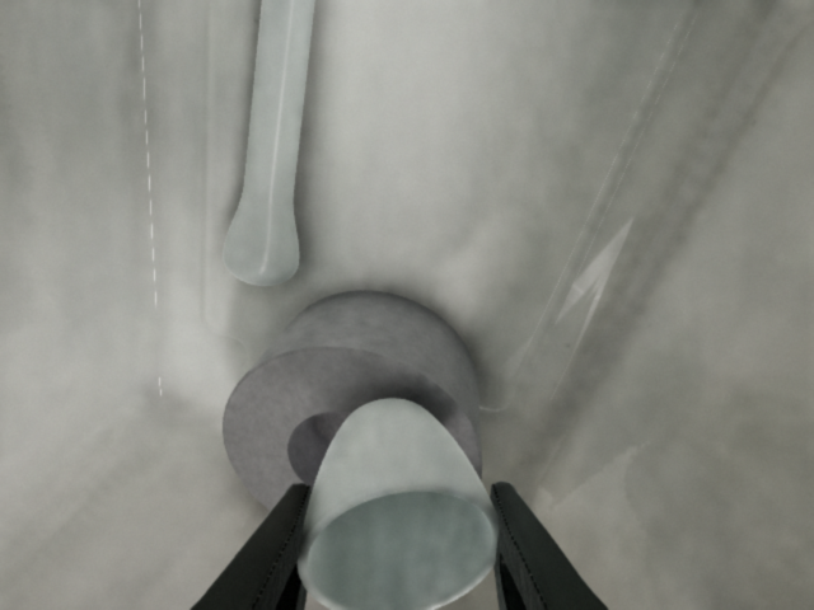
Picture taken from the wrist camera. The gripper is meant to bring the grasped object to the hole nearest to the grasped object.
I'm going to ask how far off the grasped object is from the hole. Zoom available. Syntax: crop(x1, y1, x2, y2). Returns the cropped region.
crop(190, 180, 620, 610)
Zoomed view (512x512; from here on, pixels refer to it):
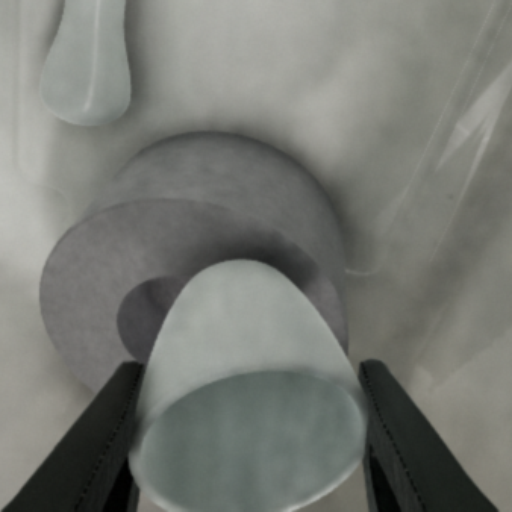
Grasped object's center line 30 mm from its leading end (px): [250, 412]
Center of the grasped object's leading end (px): [235, 301]
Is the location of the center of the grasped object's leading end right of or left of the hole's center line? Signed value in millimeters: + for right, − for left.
9
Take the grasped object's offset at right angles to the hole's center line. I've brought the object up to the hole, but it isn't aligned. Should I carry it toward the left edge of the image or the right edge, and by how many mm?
The left edge, 9 mm
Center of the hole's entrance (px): [188, 335]
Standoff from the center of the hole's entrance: 5 mm
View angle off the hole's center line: 49°
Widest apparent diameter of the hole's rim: 149 px
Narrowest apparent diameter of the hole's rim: 106 px
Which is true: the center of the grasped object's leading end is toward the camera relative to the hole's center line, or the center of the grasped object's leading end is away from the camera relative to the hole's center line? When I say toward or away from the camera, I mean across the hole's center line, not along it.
Toward
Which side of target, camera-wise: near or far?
Near.
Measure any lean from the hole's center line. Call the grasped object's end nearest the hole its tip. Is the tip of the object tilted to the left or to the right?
The tip is tilted to the left.
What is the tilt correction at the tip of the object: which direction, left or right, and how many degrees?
Right, 15°
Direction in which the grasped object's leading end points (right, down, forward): [-0.14, -0.42, 0.90]
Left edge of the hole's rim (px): [117, 313]
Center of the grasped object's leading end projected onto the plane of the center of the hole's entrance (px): [239, 288]
